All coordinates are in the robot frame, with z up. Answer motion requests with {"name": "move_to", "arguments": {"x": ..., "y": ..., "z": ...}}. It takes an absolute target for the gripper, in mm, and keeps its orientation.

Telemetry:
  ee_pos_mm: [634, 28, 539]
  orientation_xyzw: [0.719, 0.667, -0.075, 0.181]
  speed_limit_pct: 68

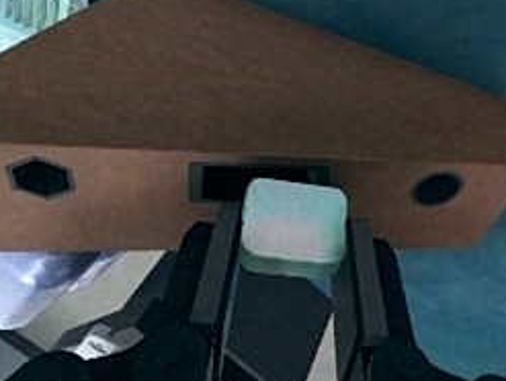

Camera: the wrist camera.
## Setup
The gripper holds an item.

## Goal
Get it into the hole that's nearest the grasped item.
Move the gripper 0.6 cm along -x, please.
{"name": "move_to", "arguments": {"x": 628, "y": 28, "z": 539}}
